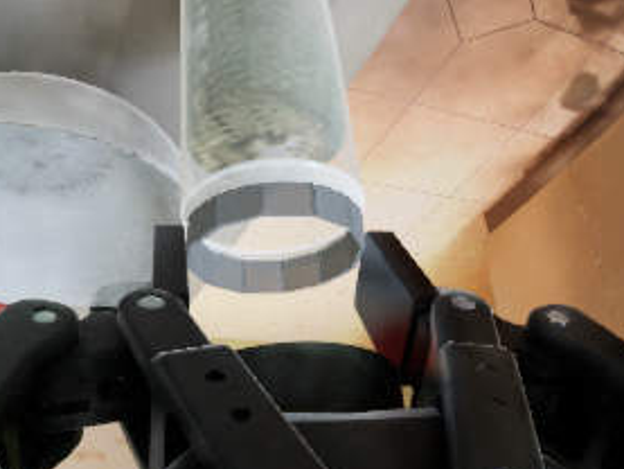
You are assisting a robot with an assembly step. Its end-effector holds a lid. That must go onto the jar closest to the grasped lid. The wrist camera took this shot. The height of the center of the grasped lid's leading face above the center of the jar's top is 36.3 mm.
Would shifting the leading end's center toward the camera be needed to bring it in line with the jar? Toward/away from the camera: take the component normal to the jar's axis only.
no
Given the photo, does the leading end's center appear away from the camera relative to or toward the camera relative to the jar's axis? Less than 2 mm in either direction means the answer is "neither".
toward
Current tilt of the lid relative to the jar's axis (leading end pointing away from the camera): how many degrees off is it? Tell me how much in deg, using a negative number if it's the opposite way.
7
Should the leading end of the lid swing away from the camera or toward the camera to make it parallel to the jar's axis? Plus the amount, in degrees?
toward, 7°
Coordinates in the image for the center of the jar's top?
(275, 257)
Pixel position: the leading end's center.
(284, 394)
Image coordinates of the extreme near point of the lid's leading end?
(280, 341)
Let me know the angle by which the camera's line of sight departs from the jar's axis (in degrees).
63°
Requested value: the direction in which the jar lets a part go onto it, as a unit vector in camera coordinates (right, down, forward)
[0.00, -0.85, 0.53]
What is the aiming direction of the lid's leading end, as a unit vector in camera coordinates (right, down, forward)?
[0.01, -0.77, 0.63]
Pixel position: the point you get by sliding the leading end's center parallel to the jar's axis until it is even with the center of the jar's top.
(274, 245)
